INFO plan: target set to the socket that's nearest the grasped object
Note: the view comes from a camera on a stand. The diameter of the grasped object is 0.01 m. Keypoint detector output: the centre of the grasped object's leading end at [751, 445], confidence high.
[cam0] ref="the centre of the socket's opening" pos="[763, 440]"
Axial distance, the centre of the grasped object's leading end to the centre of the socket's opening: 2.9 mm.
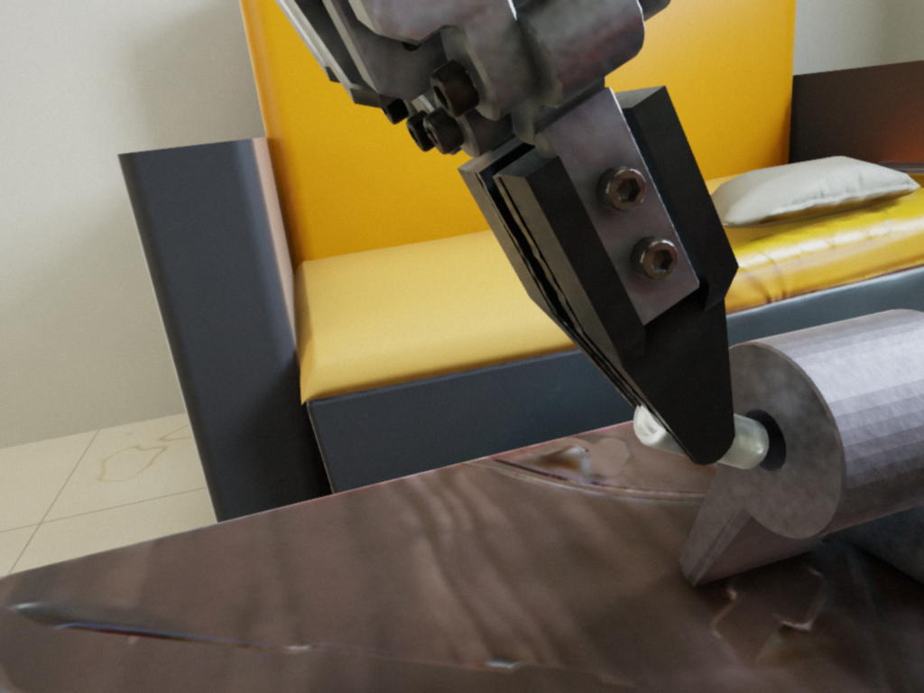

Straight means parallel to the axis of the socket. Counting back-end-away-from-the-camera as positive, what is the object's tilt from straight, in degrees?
-16 degrees
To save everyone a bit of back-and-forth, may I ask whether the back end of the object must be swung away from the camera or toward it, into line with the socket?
Away
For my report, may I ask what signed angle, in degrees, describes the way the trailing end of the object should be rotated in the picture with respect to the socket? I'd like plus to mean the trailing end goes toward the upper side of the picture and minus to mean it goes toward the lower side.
-23°
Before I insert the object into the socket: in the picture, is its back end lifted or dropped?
Lifted
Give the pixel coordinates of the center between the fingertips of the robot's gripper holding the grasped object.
[705, 453]
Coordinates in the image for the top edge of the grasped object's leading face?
[750, 421]
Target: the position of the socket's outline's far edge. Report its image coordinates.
[745, 444]
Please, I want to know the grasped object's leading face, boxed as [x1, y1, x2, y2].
[732, 421, 772, 470]
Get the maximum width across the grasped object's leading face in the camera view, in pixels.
50
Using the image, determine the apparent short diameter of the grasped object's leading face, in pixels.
38
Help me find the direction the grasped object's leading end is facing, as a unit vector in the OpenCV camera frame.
[0.90, 0.27, 0.33]
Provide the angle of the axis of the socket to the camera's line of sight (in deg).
55
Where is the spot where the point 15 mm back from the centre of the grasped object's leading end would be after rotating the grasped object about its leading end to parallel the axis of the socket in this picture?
[677, 464]
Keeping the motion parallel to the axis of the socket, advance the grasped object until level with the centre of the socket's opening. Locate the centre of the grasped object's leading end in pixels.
[765, 441]
